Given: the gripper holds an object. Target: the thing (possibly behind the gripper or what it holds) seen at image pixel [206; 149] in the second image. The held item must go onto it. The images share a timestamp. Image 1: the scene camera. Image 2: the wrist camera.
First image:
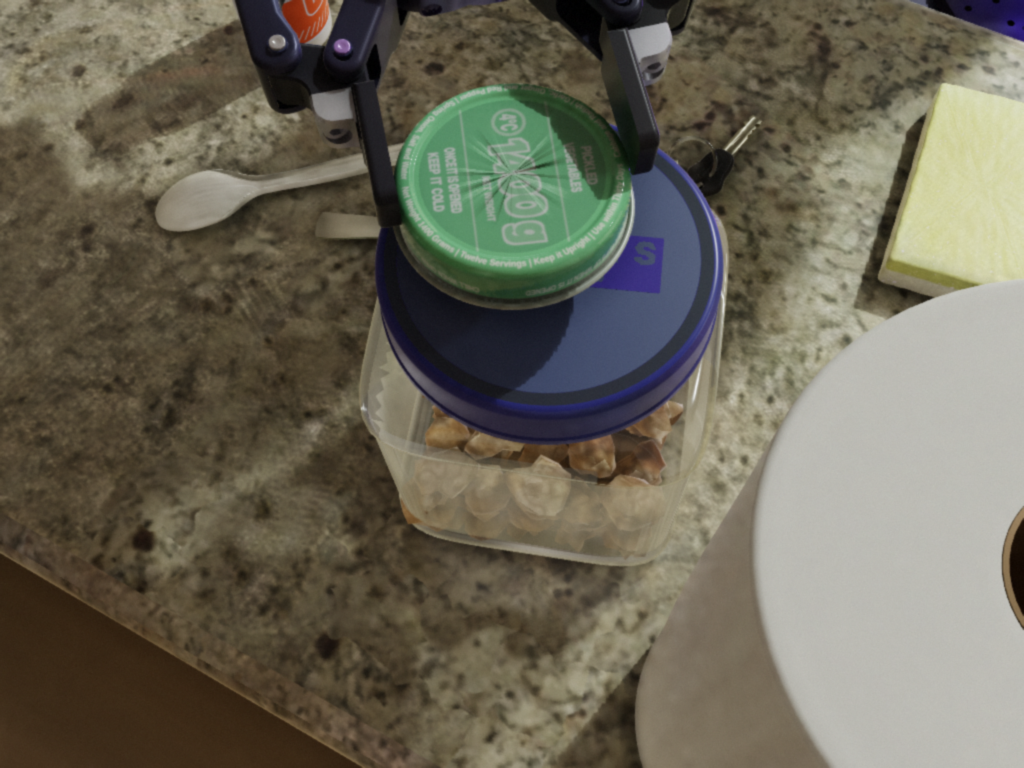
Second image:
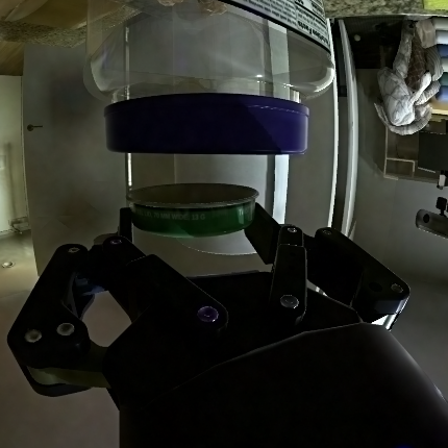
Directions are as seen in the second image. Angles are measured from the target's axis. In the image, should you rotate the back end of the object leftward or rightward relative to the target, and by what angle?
Leftward, 1.8°
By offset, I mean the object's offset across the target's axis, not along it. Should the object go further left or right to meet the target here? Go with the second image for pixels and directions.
right
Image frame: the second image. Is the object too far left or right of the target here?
left
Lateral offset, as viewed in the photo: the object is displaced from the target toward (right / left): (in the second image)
Left
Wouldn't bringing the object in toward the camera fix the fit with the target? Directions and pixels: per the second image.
No
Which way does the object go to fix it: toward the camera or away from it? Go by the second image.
Away from the camera, 8.0 mm.
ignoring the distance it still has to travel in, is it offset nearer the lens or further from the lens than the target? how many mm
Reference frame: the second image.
nearer the lens, 8.0 mm
